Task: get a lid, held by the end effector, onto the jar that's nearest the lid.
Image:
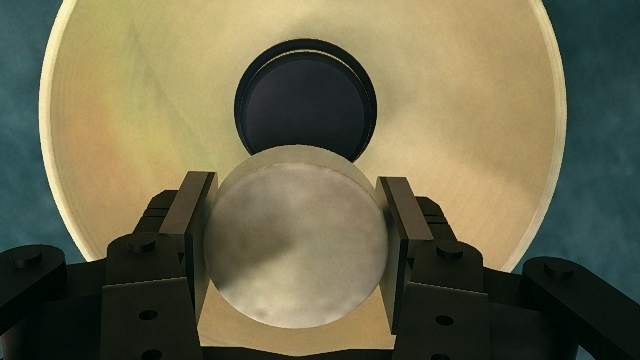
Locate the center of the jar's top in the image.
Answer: (305, 119)
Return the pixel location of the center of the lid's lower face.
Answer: (296, 225)
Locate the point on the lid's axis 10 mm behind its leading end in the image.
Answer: (296, 245)
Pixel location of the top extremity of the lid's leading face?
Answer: (295, 143)
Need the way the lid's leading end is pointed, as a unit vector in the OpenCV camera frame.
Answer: [-0.03, -0.37, 0.93]
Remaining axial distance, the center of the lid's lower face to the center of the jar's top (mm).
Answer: Unclear when looking along the axis: about 12 to 30 mm. A look from the side would settle it.
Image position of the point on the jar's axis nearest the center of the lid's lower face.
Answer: (305, 137)
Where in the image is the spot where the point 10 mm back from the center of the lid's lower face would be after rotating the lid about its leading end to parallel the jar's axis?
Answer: (296, 240)
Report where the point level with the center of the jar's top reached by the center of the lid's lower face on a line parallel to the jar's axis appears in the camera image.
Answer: (297, 197)
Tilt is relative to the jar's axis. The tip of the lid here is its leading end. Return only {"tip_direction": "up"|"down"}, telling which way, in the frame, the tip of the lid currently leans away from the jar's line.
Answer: {"tip_direction": "up"}
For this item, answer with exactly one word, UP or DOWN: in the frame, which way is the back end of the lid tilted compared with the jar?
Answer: DOWN
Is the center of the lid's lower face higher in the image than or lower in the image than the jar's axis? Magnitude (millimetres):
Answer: 20.9 mm lower
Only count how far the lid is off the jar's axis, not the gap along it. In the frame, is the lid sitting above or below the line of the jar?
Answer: Below
